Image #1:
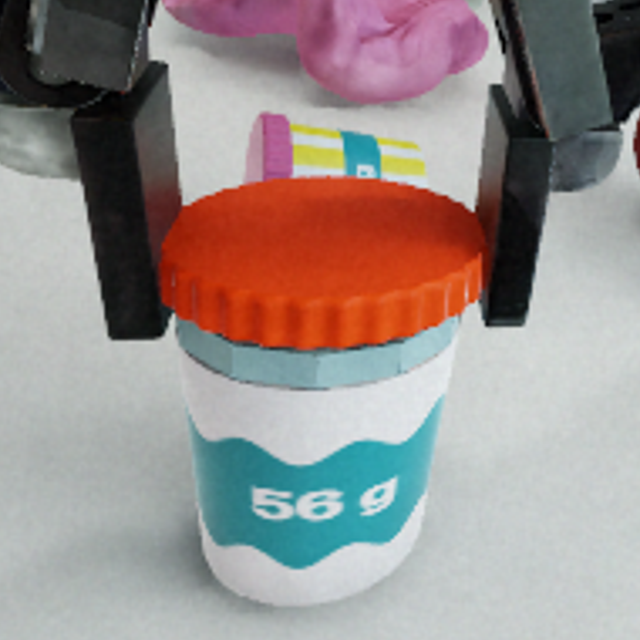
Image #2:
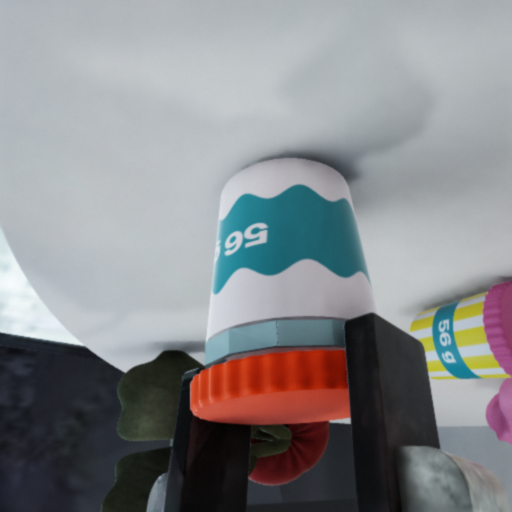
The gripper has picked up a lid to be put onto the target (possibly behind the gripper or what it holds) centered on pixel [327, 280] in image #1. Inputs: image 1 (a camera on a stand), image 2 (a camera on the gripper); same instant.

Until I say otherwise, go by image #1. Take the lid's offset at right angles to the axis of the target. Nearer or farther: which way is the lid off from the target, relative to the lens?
Farther

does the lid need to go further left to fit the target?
yes

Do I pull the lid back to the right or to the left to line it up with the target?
left

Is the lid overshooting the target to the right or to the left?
right
